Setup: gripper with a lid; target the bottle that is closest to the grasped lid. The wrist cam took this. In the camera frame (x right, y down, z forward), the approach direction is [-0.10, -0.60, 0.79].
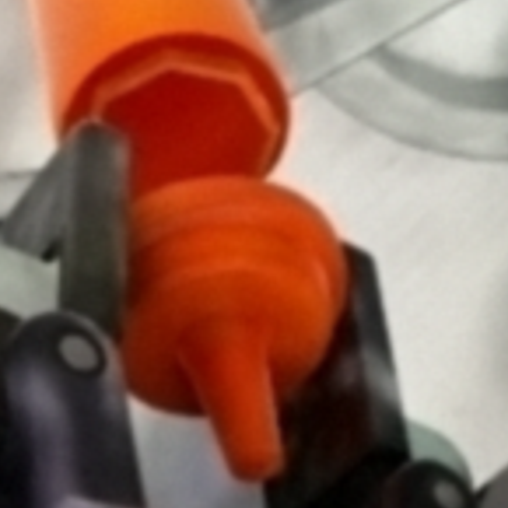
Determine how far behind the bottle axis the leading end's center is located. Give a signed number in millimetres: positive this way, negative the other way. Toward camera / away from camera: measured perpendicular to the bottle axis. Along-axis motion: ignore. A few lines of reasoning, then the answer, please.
Leading end at x=207, y=278, bottle at x=180, y=147
Gap along the axis ≈ 29.9 mm
Pushed straight on, it lands at x=184, y=149
Its miss has a component of 3.0 px away from the viewer
Scale that way ≈ 5.73 px/mm
Offset = 3.0 / 5.73 = 0.5 mm
Answer: 0.5
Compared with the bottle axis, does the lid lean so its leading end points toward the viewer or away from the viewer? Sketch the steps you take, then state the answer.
Leading end at x=207, y=278
30 mm back along its center line: x=240, y=460
If it were straight, that would be at x=237, y=446
The difference has a component of 14.2 px away from the viewer
At about 6.09 px/mm, that's 14.2 / 6.09 = 2.3 mm
Its rear end leans asin(2.3 / 30) = 4° that way, so its leading end points toward the viewer
Answer: toward
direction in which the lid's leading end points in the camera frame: [-0.11, -0.66, 0.74]
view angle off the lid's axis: 44°
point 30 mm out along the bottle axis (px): x=203, y=277
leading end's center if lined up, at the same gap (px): x=203, y=276
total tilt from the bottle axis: 4°
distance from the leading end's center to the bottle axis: 0.7 mm
